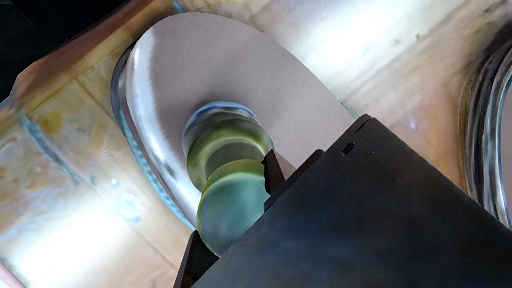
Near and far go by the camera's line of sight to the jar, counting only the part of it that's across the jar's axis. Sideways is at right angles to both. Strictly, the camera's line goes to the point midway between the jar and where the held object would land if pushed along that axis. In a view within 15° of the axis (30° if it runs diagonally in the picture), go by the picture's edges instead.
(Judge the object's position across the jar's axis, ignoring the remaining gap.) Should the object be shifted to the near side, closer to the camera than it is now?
Yes
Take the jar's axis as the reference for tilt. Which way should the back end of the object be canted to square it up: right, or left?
It should be canted right.
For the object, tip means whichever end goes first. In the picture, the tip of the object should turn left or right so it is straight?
left
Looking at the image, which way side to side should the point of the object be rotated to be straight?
Left
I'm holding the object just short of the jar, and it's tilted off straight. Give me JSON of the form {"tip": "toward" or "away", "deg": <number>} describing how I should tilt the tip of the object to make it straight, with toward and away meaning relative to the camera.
{"tip": "toward", "deg": 8}
